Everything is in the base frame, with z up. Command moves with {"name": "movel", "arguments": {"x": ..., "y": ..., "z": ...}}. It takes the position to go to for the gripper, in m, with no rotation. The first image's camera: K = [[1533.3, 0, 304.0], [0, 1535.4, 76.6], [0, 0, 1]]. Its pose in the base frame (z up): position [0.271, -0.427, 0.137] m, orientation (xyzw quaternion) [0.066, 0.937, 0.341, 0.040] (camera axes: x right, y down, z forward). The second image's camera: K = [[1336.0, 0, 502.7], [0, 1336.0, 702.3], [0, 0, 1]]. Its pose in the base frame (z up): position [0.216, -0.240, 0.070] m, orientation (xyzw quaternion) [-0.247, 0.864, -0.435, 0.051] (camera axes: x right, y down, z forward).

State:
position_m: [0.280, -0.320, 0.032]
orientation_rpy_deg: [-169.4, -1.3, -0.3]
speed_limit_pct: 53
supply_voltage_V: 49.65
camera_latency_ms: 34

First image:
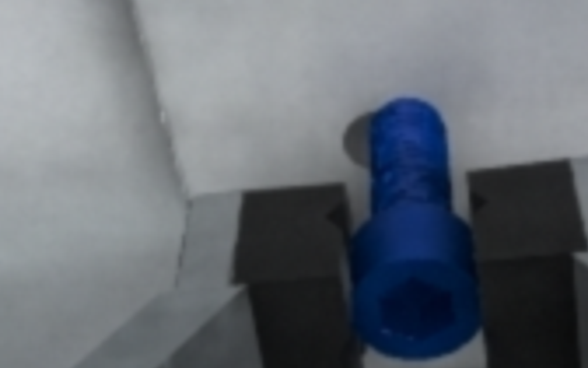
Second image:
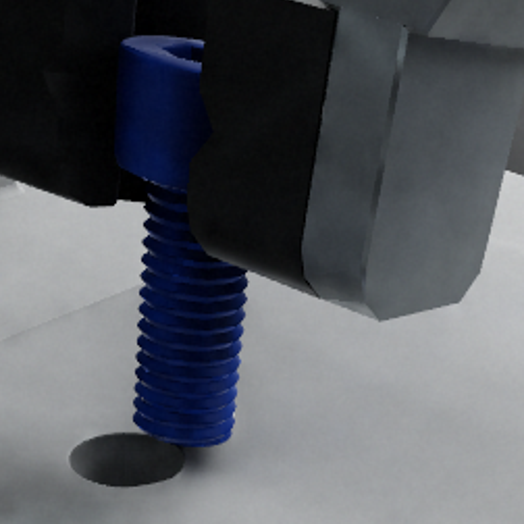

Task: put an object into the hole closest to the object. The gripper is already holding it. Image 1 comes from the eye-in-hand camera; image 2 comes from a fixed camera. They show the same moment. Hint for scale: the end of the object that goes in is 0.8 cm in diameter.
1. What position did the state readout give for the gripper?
[0.280, -0.320, 0.032]

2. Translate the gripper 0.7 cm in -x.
{"name": "movel", "arguments": {"x": 0.273, "y": -0.320, "z": 0.032}}

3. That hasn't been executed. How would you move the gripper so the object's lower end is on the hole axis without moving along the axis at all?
{"name": "movel", "arguments": {"x": 0.283, "y": -0.316, "z": 0.032}}
